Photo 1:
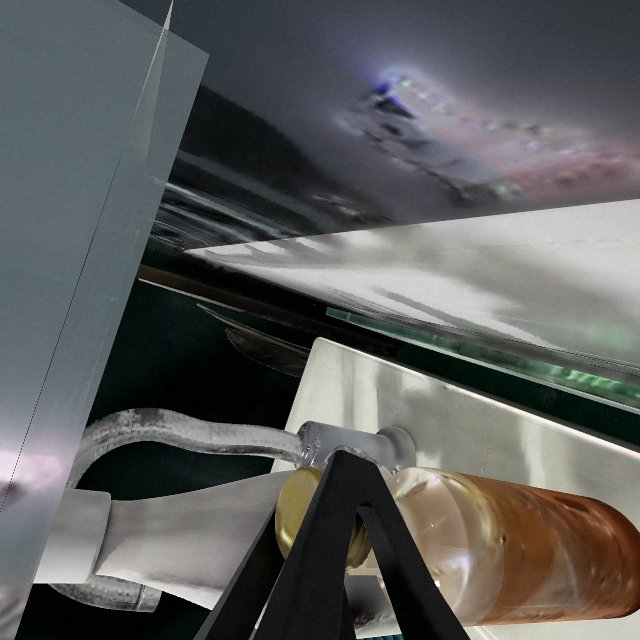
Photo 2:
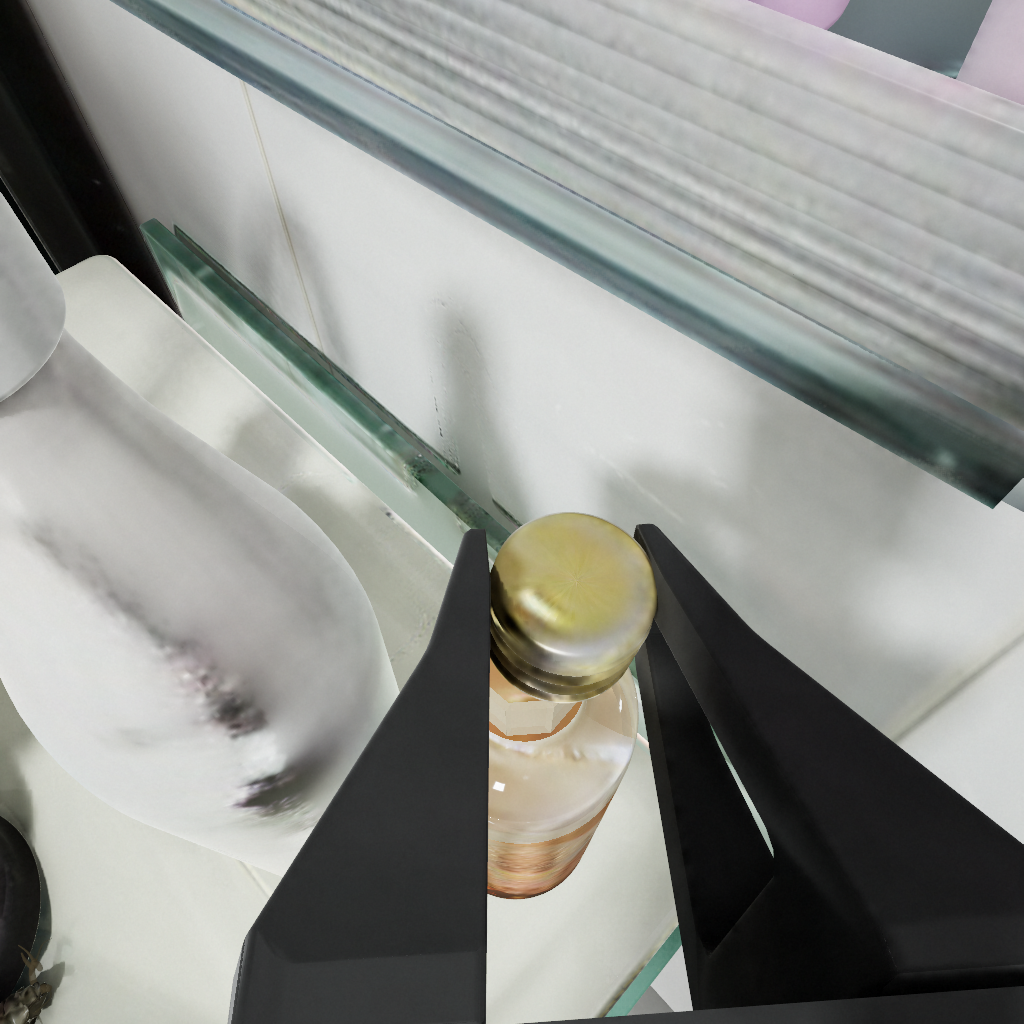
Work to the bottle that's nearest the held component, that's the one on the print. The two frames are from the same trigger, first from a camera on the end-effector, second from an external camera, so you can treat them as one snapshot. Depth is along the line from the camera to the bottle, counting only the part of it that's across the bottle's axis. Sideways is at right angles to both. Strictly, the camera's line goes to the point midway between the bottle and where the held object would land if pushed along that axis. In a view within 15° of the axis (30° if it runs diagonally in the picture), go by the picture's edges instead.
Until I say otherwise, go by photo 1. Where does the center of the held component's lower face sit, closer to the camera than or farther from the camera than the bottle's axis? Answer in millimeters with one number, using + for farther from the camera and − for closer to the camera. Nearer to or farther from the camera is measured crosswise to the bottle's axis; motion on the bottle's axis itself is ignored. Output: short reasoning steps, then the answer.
Photo 1: leading end at (346, 519), bottle at (351, 535)
Photo 2: leading end at (559, 627), bottle at (524, 654)
Let g be the gap along the axis, d the offset away from photo 1's camera, and s the offset downward in photo 1
s ≈ -4.1 mm
In photo 1 it looks 1.6 mm out along the axis: 0.81 g + 0.58 d + 0.01 s = 1.6
In photo 2 it looks 5.8 mm across the axis (right is positive): -0.97 d - 0.25 s = 5.8
Solving: g = 5.6 mm, d = -4.9 mm
So: -4.9

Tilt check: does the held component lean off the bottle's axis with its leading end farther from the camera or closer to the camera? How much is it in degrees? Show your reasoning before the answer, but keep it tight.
Leading end at (346, 519)
10 mm back along its center line: (319, 517)
If it were straight, that would be at (317, 516)
The difference has a component of 1.4 px closer to the camera
At about 1.82 px/mm, that's 1.4 / 1.82 = 0.8 mm
Its back end leans asin(0.8 / 10) = 5° that way, so its leading end points farther from the camera
So: Farther, 5°
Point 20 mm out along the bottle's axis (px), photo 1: (294, 531)
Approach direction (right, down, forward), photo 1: [0.85, 0.29, 0.44]
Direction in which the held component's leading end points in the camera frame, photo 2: [-0.07, 0.51, 0.86]
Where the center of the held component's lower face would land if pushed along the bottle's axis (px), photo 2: (558, 640)
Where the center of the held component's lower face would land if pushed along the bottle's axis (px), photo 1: (361, 520)

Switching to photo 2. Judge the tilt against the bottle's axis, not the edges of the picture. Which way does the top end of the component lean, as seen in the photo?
Right

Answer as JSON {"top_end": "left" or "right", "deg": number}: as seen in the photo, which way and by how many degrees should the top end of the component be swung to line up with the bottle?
{"top_end": "left", "deg": 4}

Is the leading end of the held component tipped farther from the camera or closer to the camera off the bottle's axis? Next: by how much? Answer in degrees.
Farther, 1°

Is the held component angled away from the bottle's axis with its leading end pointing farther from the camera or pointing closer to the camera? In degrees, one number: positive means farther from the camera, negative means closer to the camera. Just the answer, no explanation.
1
